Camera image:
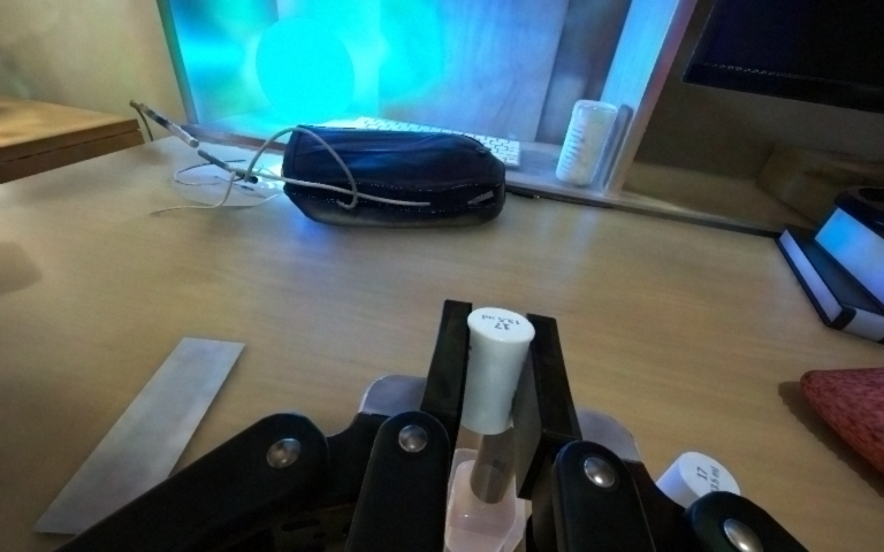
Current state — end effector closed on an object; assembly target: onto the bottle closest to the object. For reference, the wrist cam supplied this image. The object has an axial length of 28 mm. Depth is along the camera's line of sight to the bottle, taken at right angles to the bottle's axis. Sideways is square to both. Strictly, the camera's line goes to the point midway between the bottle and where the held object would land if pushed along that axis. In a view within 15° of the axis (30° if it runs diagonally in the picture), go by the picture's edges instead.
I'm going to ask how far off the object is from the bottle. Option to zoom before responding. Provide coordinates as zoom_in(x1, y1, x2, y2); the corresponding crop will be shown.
zoom_in(350, 260, 620, 530)
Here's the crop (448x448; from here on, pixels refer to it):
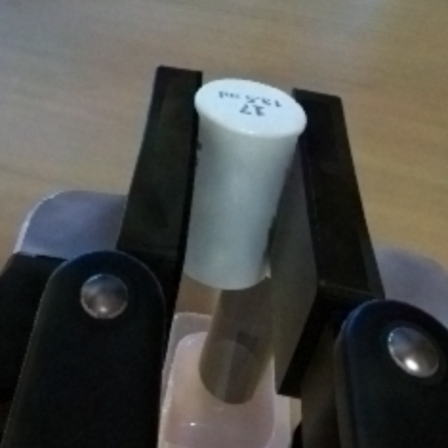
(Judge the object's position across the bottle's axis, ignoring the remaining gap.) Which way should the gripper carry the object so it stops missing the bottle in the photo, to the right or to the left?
It should carry it to the right.
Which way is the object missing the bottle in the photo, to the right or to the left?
It's missing it to the left.
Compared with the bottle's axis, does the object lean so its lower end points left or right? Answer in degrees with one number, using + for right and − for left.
4
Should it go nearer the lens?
No
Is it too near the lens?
Yes
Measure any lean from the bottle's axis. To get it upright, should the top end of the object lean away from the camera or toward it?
toward
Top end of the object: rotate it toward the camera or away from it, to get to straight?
Toward
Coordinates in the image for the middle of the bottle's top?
(255, 302)
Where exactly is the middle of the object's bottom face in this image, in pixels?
(218, 250)
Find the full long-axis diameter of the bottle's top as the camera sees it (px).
76
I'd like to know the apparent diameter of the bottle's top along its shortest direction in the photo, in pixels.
61
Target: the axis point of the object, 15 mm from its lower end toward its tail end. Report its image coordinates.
(235, 173)
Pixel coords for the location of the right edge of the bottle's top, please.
(290, 318)
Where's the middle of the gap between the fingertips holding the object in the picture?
(236, 126)
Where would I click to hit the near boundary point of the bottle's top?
(245, 334)
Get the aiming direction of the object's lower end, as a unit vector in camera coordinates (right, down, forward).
[-0.14, 0.92, 0.36]
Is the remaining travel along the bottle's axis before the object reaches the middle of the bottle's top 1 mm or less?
No
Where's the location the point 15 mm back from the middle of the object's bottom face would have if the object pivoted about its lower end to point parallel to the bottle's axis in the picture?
(236, 188)
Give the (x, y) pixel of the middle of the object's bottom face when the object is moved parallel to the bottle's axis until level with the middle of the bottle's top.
(200, 311)
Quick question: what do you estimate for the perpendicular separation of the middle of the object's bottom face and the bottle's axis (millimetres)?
10.6
